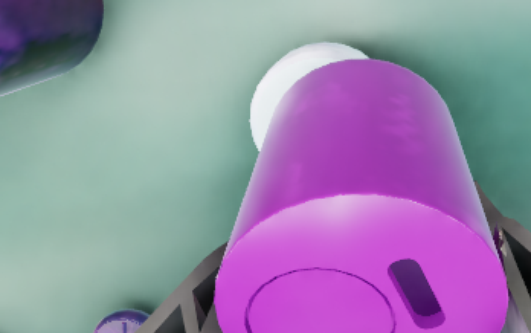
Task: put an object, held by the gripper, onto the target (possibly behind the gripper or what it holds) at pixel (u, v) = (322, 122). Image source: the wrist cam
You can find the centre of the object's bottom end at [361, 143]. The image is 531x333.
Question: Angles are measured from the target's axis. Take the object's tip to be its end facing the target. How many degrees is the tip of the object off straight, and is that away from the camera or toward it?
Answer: 11°, toward the camera
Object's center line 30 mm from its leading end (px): [360, 312]
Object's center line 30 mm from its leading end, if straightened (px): [354, 259]
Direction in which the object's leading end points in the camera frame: [0.01, -0.43, 0.90]
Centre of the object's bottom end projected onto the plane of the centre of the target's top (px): [362, 133]
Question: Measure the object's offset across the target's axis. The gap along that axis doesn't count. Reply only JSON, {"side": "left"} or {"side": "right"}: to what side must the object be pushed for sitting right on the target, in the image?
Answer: {"side": "left"}
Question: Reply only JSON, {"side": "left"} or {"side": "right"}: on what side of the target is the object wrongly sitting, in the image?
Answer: {"side": "right"}
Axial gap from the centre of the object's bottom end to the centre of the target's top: 4.6 mm
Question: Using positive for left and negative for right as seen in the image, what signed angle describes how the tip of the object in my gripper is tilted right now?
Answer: 3°
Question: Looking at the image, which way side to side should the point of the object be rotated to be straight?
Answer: Right
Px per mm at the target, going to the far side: 6.1
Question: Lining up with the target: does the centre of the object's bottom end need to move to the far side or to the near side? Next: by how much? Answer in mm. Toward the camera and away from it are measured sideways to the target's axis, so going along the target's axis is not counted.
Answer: Near side, 0.6 mm
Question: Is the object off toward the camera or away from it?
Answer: away
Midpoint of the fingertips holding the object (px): [359, 162]
